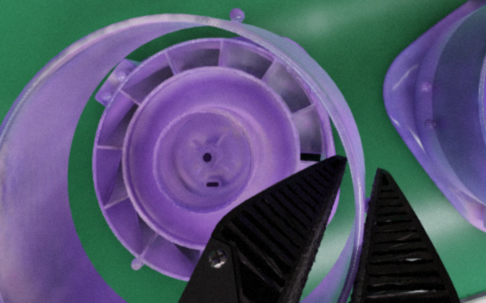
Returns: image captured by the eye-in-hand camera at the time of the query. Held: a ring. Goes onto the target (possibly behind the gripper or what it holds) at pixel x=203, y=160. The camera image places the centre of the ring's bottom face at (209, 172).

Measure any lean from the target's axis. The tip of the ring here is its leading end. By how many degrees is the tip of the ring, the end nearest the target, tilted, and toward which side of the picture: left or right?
4° to the right
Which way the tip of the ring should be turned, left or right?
It should be turned to the left.
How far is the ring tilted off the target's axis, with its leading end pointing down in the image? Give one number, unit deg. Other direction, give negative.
-3
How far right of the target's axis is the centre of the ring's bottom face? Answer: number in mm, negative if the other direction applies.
10.1
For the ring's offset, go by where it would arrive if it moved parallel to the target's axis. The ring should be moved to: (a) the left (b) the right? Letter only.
a
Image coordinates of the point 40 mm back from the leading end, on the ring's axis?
(175, 200)
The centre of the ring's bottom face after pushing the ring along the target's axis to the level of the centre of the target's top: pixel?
(223, 161)
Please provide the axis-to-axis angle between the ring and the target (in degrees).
5°
